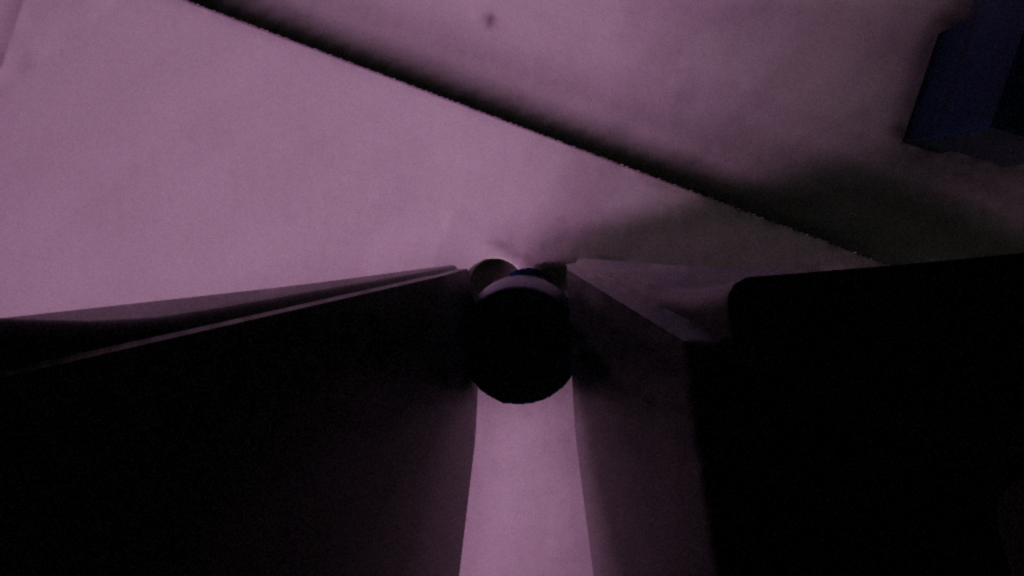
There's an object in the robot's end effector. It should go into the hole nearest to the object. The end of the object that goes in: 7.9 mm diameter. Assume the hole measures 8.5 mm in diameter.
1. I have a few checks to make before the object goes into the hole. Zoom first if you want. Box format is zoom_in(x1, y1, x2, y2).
zoom_in(440, 200, 630, 390)
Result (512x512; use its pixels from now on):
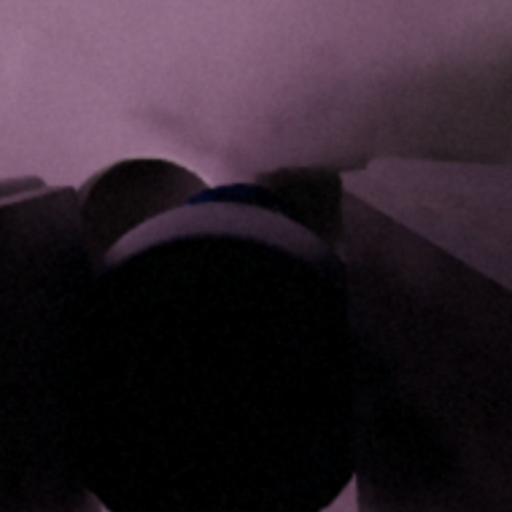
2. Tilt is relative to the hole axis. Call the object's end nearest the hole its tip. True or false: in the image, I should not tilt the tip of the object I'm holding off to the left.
False
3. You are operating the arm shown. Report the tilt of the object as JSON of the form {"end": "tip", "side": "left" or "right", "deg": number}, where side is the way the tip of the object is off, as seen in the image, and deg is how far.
{"end": "tip", "side": "right", "deg": 2}
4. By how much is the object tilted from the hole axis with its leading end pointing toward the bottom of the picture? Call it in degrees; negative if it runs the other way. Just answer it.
-7
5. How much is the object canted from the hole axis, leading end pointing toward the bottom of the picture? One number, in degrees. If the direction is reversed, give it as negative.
-7
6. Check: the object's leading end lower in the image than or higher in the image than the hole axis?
Lower
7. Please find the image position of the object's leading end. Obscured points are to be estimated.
(238, 259)
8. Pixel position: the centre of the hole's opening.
(146, 242)
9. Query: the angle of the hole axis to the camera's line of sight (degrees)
4 deg
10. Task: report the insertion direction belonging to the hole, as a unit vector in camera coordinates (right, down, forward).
[0.01, -0.06, 1.00]
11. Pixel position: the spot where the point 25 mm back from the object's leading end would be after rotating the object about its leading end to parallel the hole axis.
(242, 303)
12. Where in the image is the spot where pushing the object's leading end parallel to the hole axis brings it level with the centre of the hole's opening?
(237, 255)
